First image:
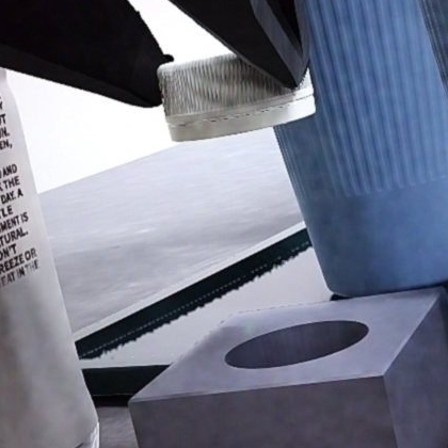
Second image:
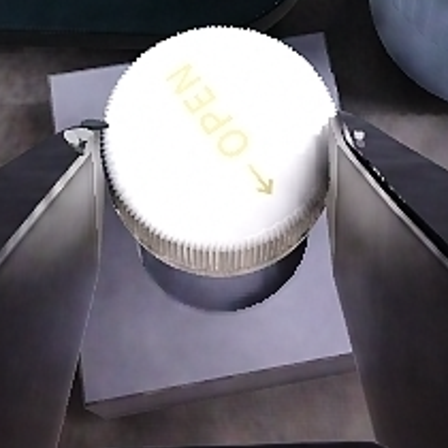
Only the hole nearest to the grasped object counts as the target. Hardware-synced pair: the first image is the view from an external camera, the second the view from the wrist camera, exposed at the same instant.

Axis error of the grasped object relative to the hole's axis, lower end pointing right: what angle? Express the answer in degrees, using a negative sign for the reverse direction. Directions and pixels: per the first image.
-1
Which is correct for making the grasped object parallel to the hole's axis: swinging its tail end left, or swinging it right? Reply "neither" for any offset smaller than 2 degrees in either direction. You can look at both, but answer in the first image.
neither
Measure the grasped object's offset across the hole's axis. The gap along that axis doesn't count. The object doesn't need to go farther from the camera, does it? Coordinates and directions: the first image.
Yes, it does.
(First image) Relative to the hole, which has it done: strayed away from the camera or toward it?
toward
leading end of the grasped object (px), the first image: (243, 126)
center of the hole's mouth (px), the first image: (296, 343)
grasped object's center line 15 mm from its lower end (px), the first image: (228, 52)
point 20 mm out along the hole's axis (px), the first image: (276, 253)
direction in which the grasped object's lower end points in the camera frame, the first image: [0.19, 0.96, 0.21]
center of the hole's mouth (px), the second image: (222, 223)
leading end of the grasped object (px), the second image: (221, 168)
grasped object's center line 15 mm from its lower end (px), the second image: (220, 132)
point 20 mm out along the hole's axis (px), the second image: (218, 193)
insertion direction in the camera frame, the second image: [-0.03, 0.38, 0.92]
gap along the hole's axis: 48 mm
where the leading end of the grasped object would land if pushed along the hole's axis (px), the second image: (229, 246)
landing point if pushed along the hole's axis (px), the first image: (292, 349)
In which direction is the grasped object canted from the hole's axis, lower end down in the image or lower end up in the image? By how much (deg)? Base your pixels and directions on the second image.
0 degrees
